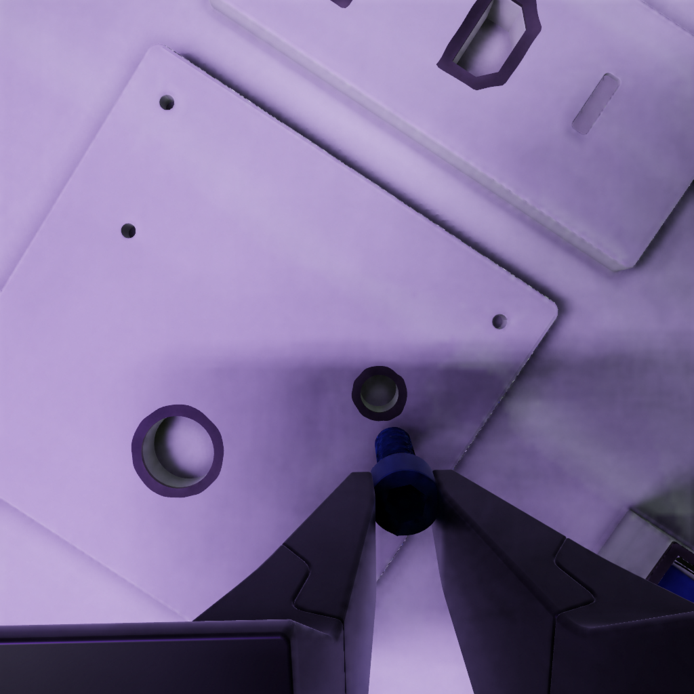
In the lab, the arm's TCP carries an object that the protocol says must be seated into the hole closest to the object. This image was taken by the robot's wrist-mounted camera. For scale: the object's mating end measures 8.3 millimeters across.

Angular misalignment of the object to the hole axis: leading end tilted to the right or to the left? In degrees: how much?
1° left

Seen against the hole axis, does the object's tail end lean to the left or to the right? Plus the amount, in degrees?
1° right

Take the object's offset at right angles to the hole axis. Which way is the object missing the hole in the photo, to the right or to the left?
It's missing it to the right.

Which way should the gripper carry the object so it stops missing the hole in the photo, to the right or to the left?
It should carry it to the left.

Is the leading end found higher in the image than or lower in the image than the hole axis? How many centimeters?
1.1 cm lower

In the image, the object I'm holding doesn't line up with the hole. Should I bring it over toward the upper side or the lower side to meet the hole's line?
upper

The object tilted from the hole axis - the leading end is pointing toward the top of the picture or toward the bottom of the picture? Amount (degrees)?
9° up

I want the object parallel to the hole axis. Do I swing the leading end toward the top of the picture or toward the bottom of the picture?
down

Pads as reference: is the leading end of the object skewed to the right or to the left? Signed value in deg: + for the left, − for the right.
0

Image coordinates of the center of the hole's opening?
x=379, y=393

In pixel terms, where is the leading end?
x=392, y=443

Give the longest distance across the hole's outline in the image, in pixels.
38

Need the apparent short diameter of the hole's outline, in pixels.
38

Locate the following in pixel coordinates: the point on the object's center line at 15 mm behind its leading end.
x=398, y=471

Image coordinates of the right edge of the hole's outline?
x=398, y=393

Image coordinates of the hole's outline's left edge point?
x=360, y=393

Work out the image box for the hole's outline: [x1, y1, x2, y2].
[360, 375, 398, 412]

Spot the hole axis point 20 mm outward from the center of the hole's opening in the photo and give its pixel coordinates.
x=383, y=408

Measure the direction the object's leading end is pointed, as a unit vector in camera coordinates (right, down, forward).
[0.00, -0.21, 0.98]

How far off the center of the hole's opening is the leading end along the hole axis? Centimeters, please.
Unclear when looking along the axis: roughly 0 to 1.3 cm. A look from the side would settle it.

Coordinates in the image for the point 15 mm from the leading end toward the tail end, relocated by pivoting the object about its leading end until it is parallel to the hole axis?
x=397, y=460

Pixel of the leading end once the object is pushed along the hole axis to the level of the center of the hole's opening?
x=392, y=441
